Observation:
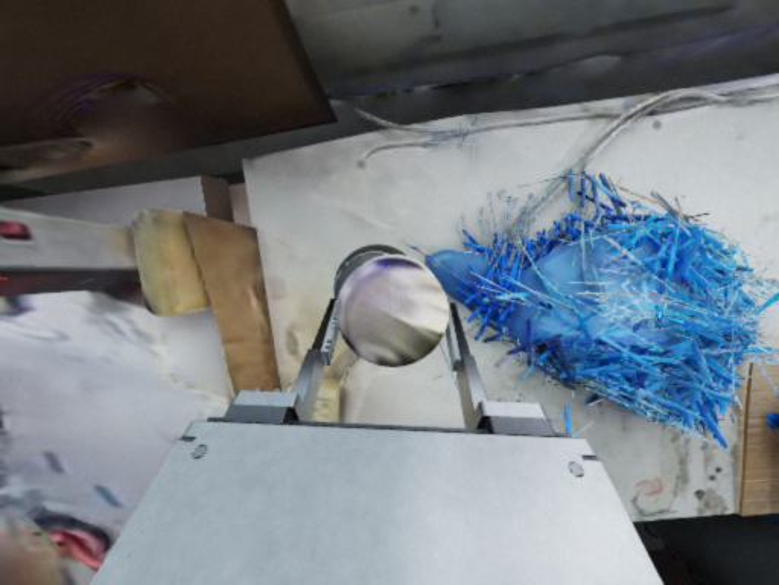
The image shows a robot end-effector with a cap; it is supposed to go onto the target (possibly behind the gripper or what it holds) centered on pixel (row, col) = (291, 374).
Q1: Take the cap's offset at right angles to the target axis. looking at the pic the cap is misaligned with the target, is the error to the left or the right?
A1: to the right

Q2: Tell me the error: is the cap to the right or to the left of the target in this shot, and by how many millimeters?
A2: To the right, 13.7 millimeters

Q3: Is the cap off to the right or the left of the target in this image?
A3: The right

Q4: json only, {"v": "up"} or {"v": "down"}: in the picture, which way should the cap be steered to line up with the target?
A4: {"v": "up"}

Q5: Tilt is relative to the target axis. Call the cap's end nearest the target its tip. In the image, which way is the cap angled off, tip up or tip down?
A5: Tip up
